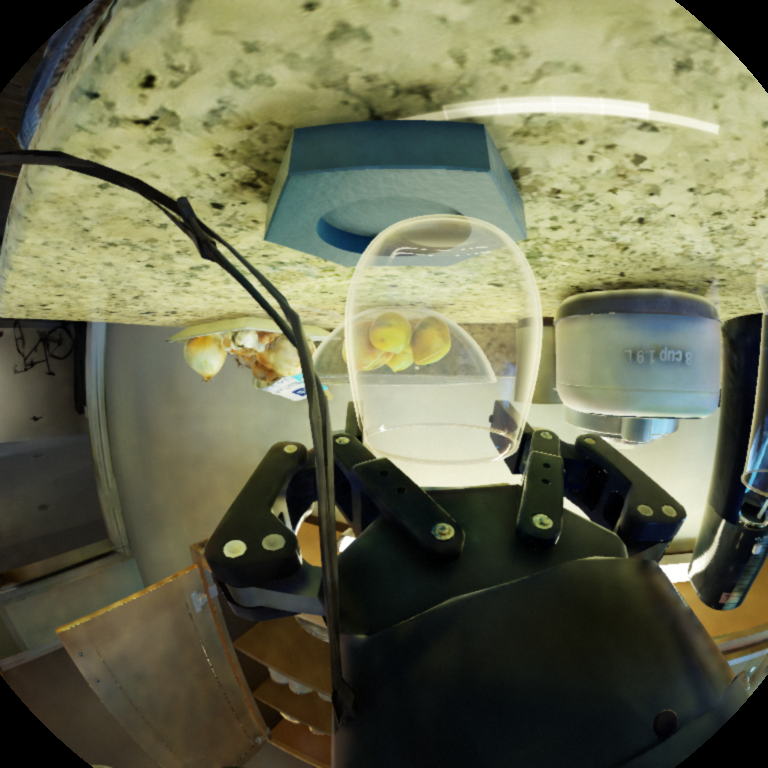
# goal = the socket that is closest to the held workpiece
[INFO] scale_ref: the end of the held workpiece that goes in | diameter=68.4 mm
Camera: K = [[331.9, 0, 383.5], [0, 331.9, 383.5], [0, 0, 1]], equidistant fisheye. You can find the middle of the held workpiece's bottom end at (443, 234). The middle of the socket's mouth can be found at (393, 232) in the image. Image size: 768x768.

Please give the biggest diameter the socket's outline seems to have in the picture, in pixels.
156 px
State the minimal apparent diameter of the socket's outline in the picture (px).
60 px
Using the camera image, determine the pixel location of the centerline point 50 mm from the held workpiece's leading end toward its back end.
(443, 346)
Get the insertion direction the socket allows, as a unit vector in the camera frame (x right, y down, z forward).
[0.01, -1.00, -0.06]
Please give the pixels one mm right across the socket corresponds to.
2.2
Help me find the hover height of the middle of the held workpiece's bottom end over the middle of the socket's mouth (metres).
0.0028 m
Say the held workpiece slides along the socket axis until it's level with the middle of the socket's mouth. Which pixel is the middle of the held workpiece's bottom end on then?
(442, 228)
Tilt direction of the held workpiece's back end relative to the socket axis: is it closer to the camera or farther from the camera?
farther
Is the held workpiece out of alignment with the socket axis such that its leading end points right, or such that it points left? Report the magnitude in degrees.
0 degrees
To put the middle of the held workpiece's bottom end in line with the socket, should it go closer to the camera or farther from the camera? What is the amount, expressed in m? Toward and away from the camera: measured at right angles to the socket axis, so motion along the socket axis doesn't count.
farther, 0.0047 m
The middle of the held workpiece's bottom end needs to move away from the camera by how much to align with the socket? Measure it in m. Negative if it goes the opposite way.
0.0047
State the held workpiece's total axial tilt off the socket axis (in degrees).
2 degrees
